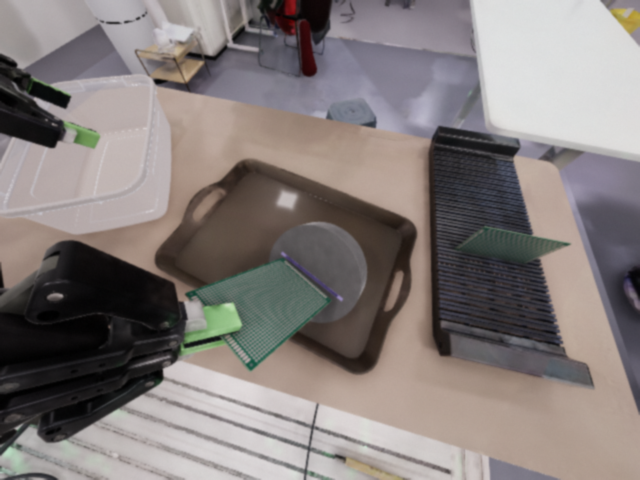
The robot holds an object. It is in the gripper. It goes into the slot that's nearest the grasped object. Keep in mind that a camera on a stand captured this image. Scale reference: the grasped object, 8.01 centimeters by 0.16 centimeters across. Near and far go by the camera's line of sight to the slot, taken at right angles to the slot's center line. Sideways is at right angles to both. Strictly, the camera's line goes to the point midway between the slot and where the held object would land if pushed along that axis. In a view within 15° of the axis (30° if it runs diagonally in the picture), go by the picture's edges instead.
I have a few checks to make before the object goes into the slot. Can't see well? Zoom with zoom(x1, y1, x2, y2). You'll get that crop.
zoom(210, 230, 360, 380)
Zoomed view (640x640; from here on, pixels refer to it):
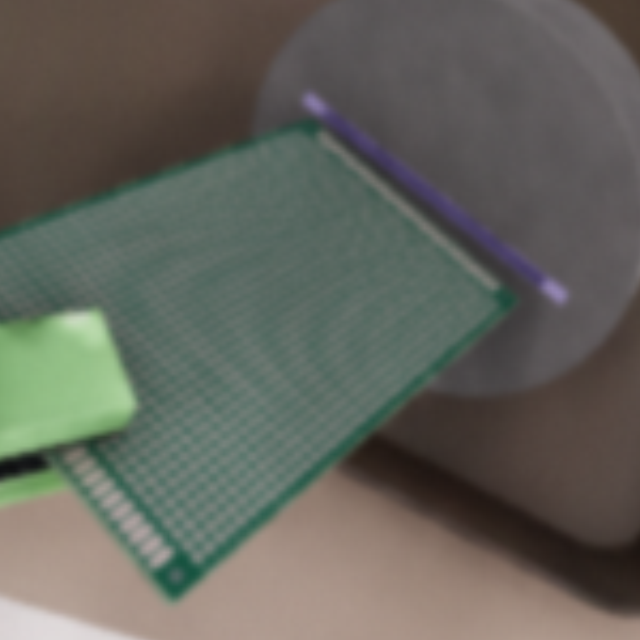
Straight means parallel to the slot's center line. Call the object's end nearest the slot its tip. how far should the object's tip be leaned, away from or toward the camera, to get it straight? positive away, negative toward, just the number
+5.3°
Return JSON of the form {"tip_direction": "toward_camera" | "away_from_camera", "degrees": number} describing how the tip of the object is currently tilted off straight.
{"tip_direction": "toward_camera", "degrees": 5.3}
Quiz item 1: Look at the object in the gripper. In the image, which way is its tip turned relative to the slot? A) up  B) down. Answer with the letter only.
B
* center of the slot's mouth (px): (430, 194)
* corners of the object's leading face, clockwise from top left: (311, 118), (519, 299), (516, 303), (309, 122)
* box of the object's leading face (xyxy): [309, 118, 519, 303]
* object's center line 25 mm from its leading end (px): (355, 236)
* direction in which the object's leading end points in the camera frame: [0.50, -0.16, 0.85]
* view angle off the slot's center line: 32.0°
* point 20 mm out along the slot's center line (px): (399, 218)
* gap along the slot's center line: 12.1 mm
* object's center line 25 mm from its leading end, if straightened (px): (366, 239)
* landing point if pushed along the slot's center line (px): (427, 192)
